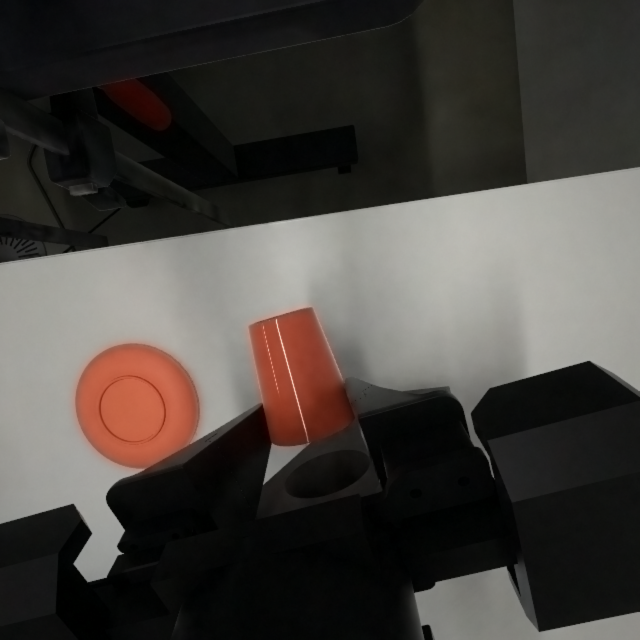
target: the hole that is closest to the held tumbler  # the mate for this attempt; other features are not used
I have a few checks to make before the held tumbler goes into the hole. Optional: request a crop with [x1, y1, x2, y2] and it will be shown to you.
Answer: [130, 320, 410, 600]
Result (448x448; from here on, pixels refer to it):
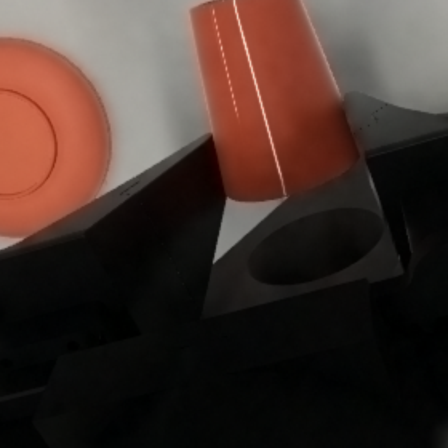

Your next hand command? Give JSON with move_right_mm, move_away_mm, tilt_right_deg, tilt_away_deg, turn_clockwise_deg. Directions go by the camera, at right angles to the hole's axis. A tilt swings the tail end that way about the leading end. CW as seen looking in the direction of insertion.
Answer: {"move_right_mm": -0.4, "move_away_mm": 2.4, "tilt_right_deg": -1, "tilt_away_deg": -1, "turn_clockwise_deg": 0}

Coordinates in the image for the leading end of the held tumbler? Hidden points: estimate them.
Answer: [293, 169]

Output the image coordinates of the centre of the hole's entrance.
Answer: [315, 242]

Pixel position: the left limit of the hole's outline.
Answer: [247, 267]

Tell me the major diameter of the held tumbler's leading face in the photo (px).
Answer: 143

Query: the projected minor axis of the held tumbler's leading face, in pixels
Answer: 44

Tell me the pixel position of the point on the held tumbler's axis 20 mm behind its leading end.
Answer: [273, 103]

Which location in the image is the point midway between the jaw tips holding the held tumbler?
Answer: [287, 121]

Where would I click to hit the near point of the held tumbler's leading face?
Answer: [301, 193]

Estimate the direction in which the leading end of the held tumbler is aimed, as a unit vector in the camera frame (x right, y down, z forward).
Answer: [0.28, 0.96, 0.06]

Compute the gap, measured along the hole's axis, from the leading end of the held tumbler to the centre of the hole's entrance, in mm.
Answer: 24

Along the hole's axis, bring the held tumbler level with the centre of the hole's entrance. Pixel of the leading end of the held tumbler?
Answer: [317, 245]

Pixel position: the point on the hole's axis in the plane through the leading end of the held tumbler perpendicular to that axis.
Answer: [291, 167]
